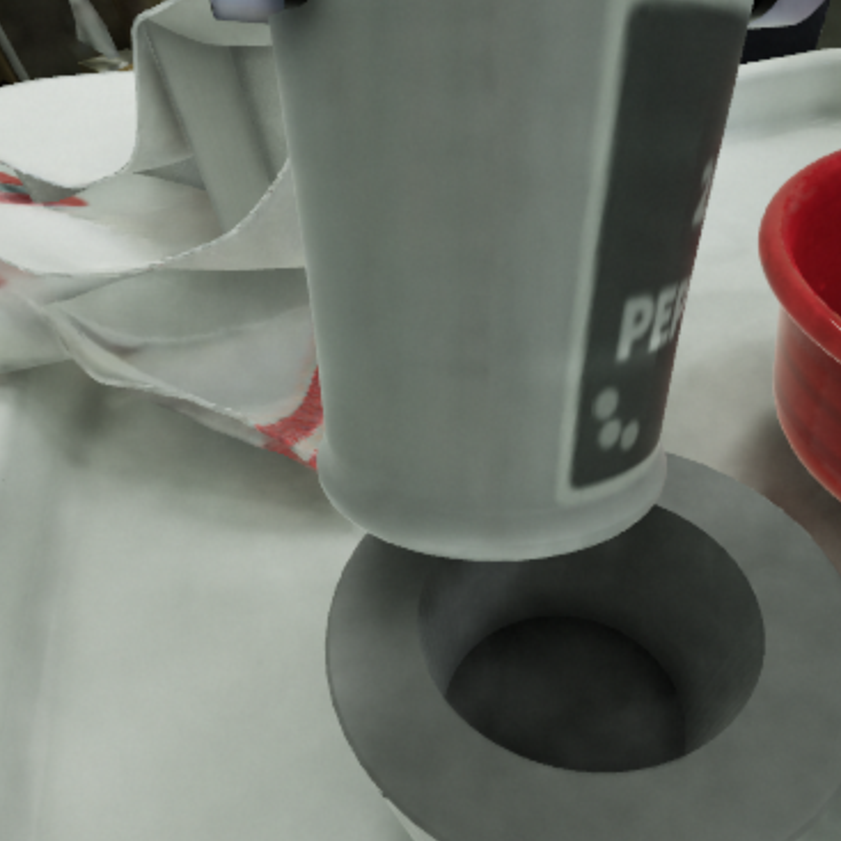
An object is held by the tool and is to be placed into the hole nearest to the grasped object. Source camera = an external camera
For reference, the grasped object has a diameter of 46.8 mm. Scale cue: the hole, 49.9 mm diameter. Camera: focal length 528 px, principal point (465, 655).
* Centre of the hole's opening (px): (584, 608)
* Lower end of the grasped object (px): (489, 462)
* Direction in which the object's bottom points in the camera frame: [0.00, 0.68, 0.73]
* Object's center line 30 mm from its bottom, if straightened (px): (482, 191)
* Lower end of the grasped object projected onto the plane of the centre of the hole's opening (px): (492, 536)
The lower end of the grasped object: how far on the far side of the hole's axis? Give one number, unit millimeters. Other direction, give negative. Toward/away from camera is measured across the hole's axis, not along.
13
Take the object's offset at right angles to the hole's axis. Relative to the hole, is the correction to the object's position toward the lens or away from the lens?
Toward the lens
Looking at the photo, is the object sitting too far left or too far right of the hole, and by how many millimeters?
Too far left, 15 mm
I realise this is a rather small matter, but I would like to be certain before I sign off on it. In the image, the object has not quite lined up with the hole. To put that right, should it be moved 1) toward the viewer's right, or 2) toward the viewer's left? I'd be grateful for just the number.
1
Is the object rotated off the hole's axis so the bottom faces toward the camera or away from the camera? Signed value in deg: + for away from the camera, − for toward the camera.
-13
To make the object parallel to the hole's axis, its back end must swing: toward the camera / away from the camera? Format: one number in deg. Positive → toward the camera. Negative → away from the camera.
13
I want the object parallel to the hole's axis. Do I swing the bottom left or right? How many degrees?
Right, 2°
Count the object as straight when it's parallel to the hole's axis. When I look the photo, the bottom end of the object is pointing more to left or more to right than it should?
left
